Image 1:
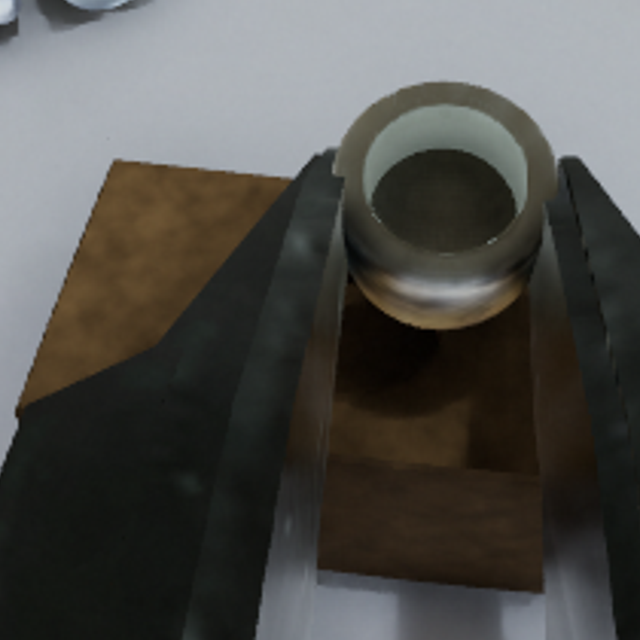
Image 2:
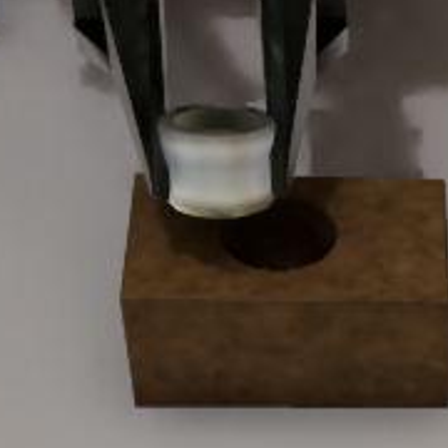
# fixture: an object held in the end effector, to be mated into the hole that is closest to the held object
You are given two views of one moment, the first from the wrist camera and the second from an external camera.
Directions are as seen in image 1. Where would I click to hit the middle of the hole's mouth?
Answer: (344, 308)

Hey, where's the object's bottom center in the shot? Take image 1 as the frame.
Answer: (441, 243)

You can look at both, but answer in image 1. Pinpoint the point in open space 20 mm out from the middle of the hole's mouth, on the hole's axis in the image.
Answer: (340, 118)

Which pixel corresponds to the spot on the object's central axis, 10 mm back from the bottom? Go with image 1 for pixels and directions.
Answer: (445, 187)

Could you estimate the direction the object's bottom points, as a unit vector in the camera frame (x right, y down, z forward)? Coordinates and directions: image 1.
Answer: [-0.03, 0.44, 0.90]

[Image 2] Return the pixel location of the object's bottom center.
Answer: (222, 205)

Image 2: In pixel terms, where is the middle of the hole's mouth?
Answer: (278, 233)

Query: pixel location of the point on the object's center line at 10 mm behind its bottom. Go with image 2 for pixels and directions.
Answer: (217, 131)

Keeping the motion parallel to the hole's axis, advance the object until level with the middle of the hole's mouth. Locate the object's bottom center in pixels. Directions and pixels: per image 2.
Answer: (225, 242)

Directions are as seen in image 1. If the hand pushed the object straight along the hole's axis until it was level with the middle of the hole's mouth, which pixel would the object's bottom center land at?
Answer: (437, 295)

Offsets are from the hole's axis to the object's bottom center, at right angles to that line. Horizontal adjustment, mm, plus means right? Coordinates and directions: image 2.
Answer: 7 mm

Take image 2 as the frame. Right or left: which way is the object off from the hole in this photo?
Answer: It's off to the left.

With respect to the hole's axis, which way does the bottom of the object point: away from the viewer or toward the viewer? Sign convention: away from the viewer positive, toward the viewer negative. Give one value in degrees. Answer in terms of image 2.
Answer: -19.0

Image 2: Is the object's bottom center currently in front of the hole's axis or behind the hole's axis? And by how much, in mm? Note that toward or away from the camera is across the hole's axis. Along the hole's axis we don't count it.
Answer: in front, 2 mm
